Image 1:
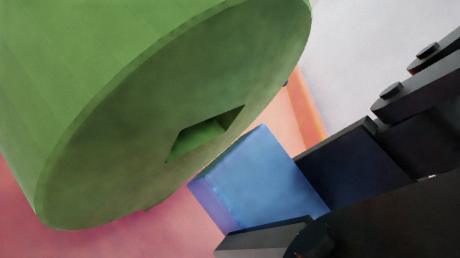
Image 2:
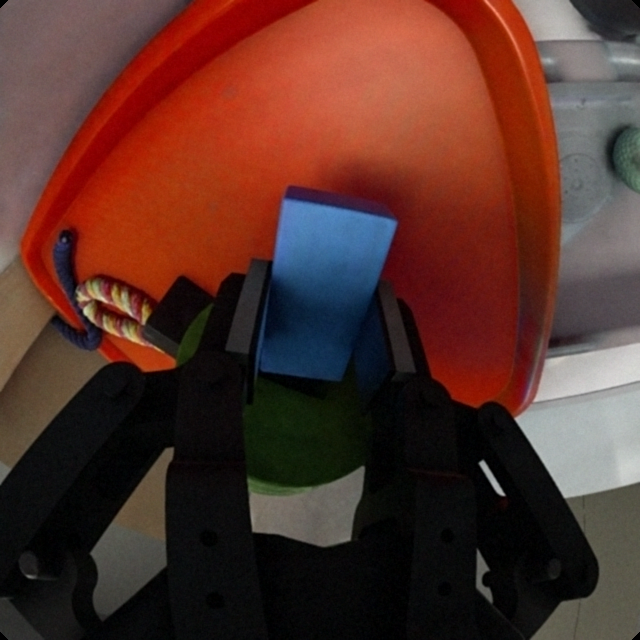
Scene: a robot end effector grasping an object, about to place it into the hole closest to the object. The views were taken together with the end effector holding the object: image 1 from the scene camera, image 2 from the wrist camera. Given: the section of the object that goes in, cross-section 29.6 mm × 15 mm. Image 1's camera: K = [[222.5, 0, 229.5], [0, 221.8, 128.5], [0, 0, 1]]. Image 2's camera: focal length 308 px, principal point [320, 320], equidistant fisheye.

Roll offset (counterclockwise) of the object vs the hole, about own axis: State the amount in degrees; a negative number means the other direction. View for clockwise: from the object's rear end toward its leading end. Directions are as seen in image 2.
11
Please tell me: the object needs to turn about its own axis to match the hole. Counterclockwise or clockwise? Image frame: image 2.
Clockwise
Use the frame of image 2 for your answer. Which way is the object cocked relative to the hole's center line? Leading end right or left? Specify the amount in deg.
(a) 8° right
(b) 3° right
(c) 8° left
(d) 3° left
a
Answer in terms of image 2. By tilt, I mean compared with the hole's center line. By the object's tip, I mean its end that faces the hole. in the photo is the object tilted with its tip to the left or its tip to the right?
right
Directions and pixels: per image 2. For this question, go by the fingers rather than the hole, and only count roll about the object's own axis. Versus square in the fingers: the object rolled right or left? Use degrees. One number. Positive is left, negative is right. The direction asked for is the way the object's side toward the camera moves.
2
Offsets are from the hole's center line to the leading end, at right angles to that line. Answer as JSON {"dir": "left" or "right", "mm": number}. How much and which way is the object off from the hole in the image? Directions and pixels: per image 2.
{"dir": "right", "mm": 2.0}
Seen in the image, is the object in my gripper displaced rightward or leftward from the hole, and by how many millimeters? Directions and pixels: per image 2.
Rightward, 2.0 mm
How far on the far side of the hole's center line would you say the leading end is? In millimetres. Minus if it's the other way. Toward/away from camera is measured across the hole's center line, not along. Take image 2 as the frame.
-1.8
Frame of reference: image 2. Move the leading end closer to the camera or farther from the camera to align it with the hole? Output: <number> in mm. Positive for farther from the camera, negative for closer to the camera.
1.8
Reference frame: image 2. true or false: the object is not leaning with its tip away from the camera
true
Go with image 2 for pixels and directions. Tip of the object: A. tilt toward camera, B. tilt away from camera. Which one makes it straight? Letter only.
B
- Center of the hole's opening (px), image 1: [208, 131]
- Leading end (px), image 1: [226, 151]
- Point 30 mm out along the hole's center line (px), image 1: [270, 202]
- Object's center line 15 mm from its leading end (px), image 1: [254, 189]
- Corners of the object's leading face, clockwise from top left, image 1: [182, 185], [240, 136], [265, 120], [203, 174]
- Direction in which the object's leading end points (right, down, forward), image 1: [-0.60, -0.80, -0.02]
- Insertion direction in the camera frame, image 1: [-0.66, -0.72, 0.23]
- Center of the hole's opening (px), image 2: [292, 369]
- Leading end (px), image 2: [301, 363]
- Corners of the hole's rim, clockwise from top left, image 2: [263, 338], [334, 365], [324, 401], [247, 372]
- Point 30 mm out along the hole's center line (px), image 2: [311, 325]
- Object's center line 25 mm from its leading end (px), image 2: [313, 308]
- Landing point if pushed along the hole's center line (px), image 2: [295, 374]
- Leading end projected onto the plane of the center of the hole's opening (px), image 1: [206, 129]
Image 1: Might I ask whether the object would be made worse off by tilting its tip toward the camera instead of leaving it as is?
Yes
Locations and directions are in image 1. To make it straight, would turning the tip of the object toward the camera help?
No
